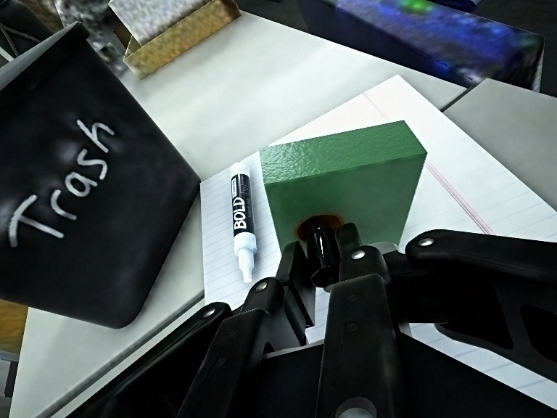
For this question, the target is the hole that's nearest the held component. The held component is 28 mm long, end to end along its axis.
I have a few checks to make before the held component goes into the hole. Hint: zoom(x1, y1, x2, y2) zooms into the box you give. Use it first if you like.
zoom(260, 210, 370, 320)
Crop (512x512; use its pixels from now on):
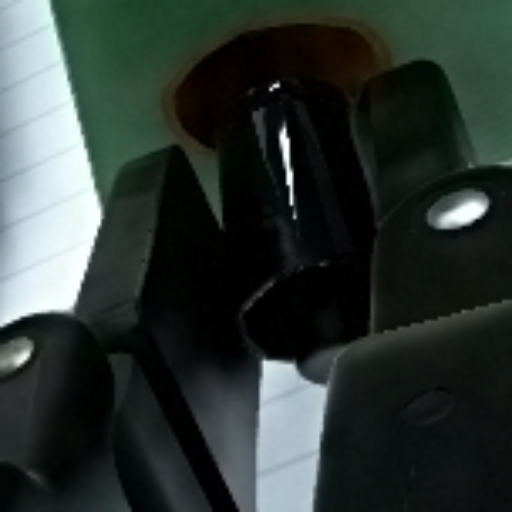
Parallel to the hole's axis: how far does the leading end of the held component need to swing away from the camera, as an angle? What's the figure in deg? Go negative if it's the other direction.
-4
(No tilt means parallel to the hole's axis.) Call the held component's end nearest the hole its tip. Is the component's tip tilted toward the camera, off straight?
No.
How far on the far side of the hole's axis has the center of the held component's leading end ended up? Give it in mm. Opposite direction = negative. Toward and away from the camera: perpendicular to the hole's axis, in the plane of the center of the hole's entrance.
3
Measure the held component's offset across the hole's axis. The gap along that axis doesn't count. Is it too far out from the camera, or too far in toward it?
Too far out from the camera, 3 mm.
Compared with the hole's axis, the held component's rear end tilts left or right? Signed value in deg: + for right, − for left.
-1
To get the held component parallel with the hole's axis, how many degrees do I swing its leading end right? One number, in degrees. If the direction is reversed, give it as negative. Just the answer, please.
-1
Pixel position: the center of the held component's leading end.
(284, 123)
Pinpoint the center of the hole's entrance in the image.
(278, 91)
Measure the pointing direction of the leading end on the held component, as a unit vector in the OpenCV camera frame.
[-0.09, -0.71, 0.70]
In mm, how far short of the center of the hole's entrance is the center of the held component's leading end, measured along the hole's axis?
2 mm
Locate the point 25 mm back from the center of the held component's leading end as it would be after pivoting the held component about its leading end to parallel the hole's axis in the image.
(346, 342)
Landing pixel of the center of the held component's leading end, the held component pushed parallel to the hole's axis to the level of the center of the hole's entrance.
(280, 106)
